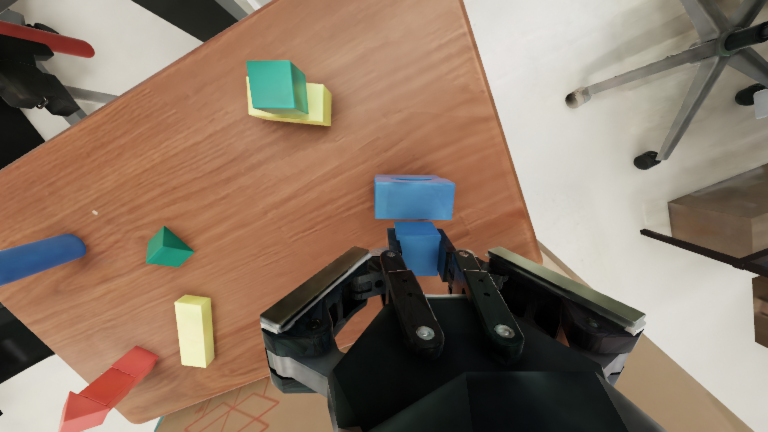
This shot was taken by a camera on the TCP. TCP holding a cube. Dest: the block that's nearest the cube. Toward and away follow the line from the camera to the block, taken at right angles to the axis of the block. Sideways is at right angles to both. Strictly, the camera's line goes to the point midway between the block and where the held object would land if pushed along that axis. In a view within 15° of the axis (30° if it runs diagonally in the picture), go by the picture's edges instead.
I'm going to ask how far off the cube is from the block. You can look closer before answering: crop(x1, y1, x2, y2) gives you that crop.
crop(310, 170, 500, 360)
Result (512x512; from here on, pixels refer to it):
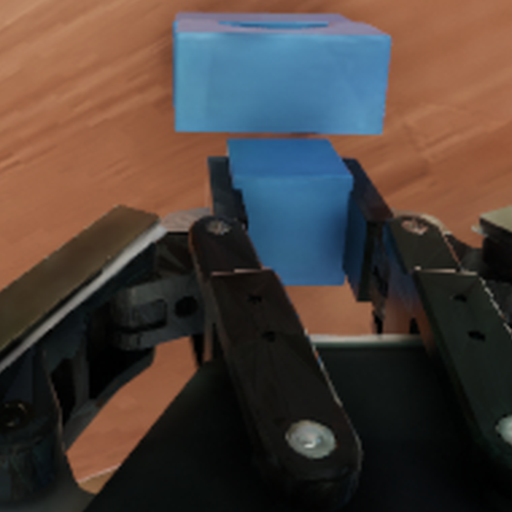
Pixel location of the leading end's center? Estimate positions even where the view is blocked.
(275, 186)
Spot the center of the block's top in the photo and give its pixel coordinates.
(281, 85)
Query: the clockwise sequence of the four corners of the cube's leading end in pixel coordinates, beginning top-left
(226, 137), (328, 137), (321, 232), (224, 233)
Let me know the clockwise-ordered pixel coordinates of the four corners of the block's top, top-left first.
(174, 31), (393, 35), (383, 136), (173, 132)
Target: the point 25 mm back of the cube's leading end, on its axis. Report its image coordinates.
(289, 226)
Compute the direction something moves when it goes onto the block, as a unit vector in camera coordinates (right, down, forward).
[0.01, -0.28, 0.96]
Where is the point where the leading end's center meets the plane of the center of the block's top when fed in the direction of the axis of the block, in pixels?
(273, 180)
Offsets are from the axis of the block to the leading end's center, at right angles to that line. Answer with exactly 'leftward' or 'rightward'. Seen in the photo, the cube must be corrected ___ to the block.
rightward
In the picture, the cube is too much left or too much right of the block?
Too much left
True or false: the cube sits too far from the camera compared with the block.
True
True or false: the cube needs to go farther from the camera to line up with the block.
False
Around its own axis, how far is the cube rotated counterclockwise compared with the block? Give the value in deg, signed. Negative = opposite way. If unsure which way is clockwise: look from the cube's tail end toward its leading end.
1
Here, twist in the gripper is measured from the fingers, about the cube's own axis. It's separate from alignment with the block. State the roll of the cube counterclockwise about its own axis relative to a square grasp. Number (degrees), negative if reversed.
1
